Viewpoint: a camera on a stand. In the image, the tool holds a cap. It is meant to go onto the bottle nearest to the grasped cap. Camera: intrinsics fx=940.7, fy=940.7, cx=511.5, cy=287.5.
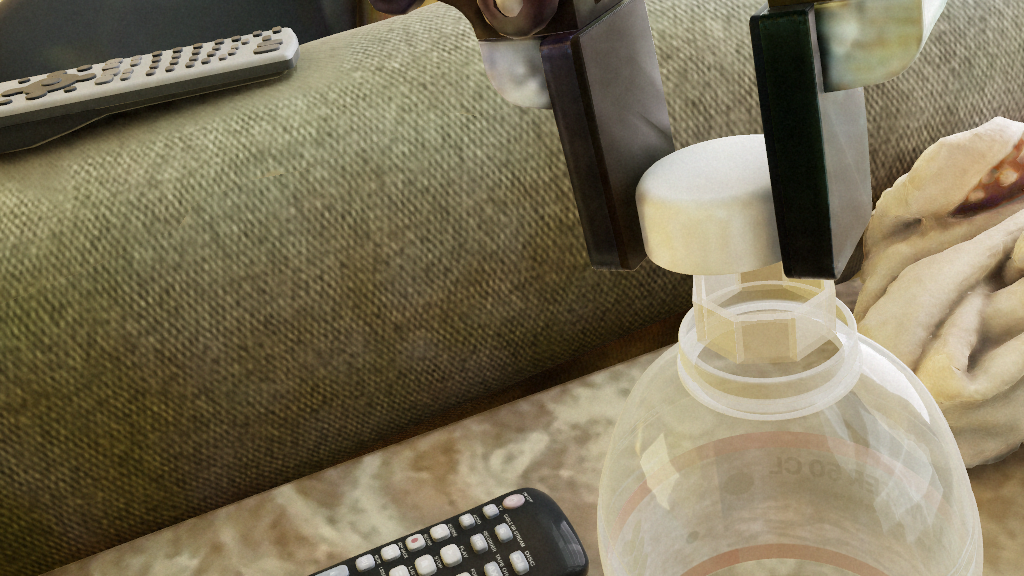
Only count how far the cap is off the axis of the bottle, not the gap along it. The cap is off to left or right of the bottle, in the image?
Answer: Left

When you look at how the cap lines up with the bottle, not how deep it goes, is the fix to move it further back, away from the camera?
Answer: No

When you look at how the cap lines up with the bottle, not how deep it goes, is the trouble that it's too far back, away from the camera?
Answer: Yes

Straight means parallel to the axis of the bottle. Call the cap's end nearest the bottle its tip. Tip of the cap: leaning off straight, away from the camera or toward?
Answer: Toward

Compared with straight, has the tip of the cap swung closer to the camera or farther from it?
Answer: closer

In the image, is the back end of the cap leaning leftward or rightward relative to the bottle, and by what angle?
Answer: Leftward, 4°

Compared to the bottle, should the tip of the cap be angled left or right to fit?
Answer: Left.

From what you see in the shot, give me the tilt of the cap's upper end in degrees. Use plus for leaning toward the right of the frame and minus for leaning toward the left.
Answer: -4°
